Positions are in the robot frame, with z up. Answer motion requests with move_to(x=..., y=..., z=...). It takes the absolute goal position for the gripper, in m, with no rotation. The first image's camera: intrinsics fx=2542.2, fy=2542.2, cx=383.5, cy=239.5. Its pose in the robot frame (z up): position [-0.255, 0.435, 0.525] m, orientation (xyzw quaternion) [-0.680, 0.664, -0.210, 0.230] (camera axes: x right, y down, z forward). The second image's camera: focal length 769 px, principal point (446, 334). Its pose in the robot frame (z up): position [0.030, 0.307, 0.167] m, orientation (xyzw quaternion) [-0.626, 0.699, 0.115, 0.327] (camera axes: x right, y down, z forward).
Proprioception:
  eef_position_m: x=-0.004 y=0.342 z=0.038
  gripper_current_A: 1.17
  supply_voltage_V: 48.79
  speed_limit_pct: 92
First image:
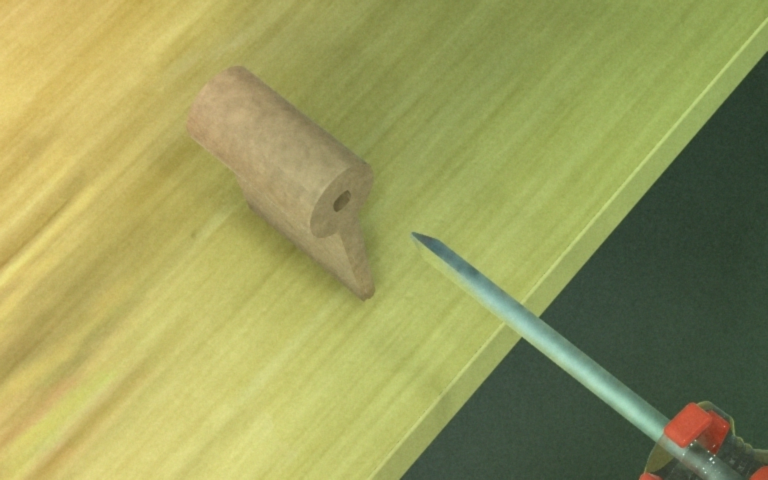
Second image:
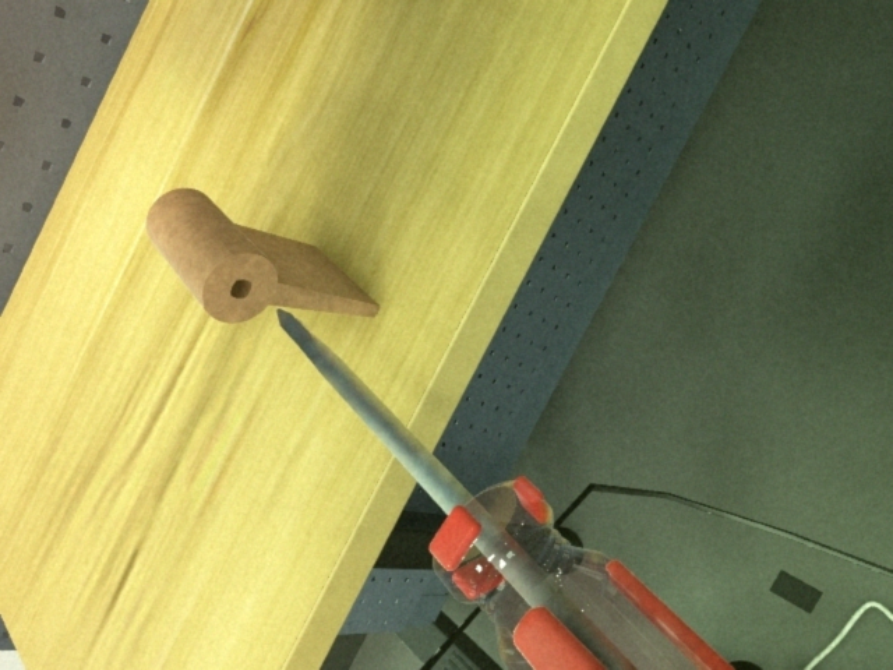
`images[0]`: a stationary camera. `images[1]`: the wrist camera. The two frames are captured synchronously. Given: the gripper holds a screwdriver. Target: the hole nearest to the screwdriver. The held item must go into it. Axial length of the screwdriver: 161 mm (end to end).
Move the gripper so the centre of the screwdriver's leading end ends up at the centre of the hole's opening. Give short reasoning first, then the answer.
Now at x=-0.004 y=0.342 z=0.038
Move by x=0.010 y=0.017 z=-0.001
x: -0.004 + 0.010 = 0.006
y: 0.342 + 0.017 = 0.359
z: 0.038 - 0.001 = 0.037
So: move_to(x=0.006, y=0.359, z=0.037)
